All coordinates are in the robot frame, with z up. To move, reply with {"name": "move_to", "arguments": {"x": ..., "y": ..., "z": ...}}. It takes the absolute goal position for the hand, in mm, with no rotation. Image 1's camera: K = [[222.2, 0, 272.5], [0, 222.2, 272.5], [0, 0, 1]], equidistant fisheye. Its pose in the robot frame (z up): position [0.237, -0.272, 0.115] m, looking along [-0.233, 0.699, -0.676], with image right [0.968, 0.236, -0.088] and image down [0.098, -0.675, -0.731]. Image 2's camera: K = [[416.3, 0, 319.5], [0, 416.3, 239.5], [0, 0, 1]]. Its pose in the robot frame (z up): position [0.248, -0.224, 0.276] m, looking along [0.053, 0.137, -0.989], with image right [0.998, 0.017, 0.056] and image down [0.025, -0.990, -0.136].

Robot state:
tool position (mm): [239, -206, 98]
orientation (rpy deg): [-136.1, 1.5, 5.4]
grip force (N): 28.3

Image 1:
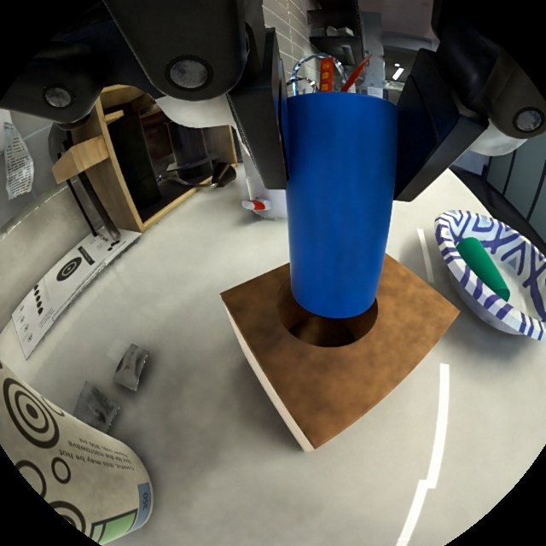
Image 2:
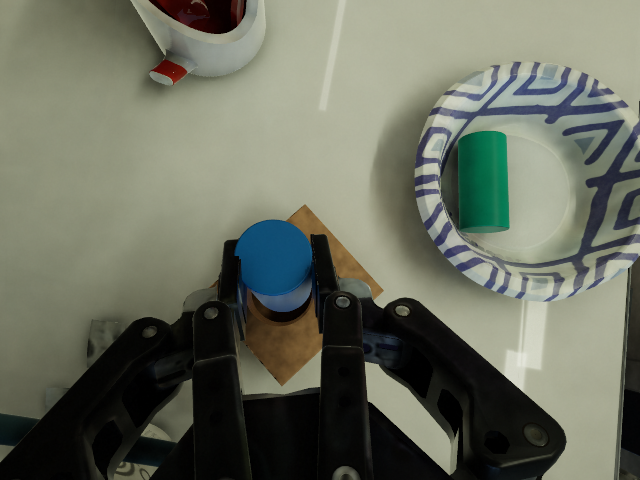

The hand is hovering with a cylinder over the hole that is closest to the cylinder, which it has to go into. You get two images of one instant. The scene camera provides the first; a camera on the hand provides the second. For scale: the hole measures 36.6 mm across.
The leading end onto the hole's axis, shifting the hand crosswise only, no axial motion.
{"name": "move_to", "arguments": {"x": 237, "y": -210, "z": 98}}

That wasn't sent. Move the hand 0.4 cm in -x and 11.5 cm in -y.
{"name": "move_to", "arguments": {"x": 235, "y": -321, "z": 98}}
